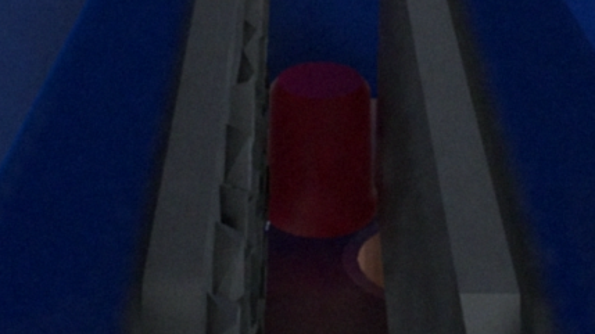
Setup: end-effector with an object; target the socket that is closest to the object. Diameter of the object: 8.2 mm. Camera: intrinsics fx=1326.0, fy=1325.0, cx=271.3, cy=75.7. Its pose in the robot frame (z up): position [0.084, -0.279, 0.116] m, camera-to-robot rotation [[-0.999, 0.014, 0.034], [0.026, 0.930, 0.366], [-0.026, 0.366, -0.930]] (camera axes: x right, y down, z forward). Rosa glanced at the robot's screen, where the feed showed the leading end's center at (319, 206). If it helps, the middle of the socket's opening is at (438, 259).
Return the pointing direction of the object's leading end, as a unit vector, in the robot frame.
[0.02, 1.00, -0.07]
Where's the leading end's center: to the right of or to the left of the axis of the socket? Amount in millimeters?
8.6 mm left
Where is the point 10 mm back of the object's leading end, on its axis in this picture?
(320, 80)
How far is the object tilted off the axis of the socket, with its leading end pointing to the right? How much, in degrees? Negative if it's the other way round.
-0.6
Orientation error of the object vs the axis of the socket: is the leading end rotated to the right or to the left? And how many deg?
0.6° left
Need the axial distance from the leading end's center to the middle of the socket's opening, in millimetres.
4.3
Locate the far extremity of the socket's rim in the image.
(436, 221)
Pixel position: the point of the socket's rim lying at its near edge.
(441, 301)
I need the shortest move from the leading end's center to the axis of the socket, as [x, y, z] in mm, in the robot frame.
[-8.6, 0.1, -0.1]
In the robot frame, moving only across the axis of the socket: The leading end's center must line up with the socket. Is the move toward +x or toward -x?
-x
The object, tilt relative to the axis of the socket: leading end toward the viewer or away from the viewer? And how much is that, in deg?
3.8° away
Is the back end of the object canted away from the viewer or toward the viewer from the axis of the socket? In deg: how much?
3.8° toward
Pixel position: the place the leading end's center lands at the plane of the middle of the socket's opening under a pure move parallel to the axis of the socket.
(319, 260)
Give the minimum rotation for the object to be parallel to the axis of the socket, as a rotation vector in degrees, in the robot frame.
[4, 0, 0]
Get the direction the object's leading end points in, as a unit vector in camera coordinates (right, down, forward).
[0.01, 0.90, 0.43]
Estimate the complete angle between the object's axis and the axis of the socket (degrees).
3.9
